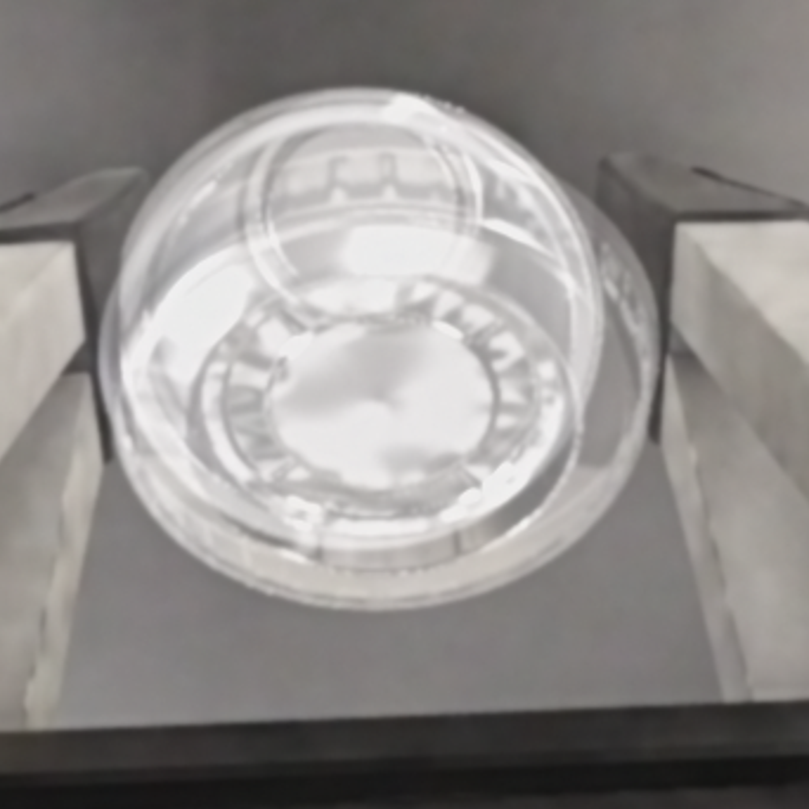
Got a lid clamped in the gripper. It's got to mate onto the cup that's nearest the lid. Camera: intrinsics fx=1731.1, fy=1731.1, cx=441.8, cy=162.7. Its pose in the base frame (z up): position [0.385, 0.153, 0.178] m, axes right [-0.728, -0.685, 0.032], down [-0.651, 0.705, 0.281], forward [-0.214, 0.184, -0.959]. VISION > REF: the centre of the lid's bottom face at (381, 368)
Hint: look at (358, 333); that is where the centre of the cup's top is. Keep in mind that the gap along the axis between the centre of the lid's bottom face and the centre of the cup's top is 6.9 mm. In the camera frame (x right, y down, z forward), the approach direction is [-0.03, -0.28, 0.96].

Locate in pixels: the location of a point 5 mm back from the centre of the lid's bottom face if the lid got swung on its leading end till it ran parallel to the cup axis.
(381, 392)
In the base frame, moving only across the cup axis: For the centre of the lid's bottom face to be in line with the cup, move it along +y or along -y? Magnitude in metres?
0.0011 m +y
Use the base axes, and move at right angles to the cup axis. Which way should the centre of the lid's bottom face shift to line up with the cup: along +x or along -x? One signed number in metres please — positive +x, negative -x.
+0.0018
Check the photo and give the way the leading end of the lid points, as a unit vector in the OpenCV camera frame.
[-0.05, -0.54, 0.84]
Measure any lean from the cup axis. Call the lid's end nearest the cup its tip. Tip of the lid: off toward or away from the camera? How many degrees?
Toward, 17°
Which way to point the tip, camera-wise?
Away from the camera.
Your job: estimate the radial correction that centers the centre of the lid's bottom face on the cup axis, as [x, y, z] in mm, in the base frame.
[1.8, 1.1, 0.0]
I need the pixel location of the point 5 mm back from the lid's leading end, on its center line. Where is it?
(382, 407)
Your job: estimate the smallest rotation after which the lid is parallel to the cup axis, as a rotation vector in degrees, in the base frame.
[12, 12, 0]
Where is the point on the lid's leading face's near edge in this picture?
(390, 130)
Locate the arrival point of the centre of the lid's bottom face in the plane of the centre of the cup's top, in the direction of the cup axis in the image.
(381, 337)
